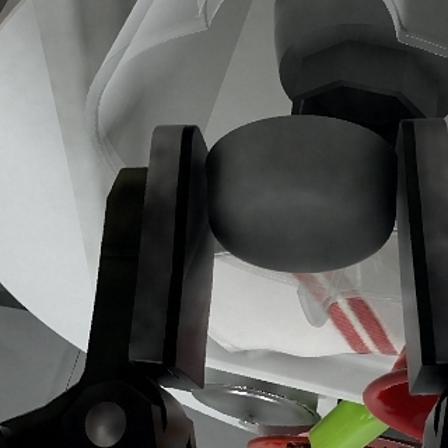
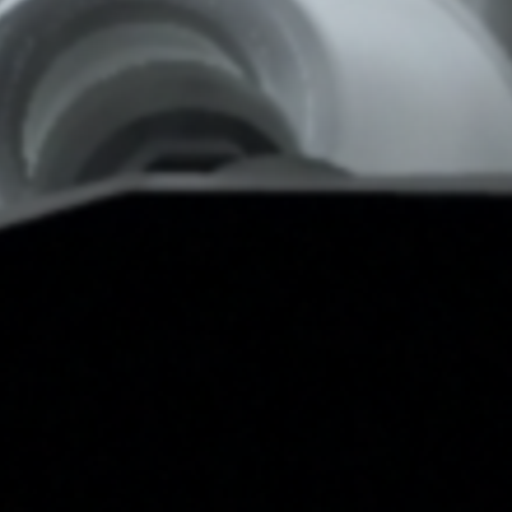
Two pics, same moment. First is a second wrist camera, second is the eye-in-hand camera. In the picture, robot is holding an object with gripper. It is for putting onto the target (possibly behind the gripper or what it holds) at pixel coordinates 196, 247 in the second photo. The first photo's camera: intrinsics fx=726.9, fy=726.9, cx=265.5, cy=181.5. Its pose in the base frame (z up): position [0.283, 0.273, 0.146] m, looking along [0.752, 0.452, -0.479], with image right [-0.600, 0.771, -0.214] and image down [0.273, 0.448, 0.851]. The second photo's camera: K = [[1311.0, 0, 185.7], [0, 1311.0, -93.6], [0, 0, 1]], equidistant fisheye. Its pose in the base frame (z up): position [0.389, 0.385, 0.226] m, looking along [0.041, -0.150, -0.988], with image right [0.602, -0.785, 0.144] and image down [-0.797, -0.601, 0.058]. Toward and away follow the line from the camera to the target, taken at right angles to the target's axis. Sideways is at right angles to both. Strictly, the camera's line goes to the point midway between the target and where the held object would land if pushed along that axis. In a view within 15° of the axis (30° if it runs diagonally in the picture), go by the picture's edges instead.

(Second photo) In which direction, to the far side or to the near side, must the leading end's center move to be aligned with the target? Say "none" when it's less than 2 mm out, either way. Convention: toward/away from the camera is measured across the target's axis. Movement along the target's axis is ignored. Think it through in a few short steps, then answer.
The second photo: leading end at (278, 284), target at (196, 247)
The first photo: leading end at (301, 173), target at (358, 127)
Let g be the gap along the axis, d the offset away from the second photo's camera, and s the offset to the right in the second photo
s ≈ 6.2 mm
In the second photo it looks 8.0 mm out along the axis: 0.35 g + 0.94 d - 0.05 s = 8.0
In the first photo it looks 8.8 mm out along the axis: 0.83 g - 0.5 d + 0.26 s = 8.8
Solving: g = 11.4 mm, d = 4.6 mm
Answer: near side
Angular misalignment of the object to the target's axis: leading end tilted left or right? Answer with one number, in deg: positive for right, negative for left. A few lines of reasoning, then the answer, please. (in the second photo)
Leading end at (278, 284)
10 mm back along its center line: (281, 319)
If it were straight, that would be at (298, 315)
The difference has a component of 16.8 px left
At about 9.45 px/mm, that's 16.8 / 9.45 = 1.8 mm
Its back end leans asin(1.8 / 10) = 10° that way, so its leading end points right
Answer: 10
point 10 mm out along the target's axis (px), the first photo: (349, 177)
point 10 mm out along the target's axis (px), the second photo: (210, 274)
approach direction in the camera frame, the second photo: [-0.14, -0.06, 0.99]
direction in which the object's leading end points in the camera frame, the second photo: [0.04, -0.10, 0.99]
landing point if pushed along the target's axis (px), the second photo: (258, 253)
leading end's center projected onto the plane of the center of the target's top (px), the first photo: (314, 115)
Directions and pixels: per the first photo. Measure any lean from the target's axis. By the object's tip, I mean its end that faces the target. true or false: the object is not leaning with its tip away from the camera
false
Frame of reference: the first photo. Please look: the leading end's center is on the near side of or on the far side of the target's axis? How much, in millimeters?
1.0 mm to the near side
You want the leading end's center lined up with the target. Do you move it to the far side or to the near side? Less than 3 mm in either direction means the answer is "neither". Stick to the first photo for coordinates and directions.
neither
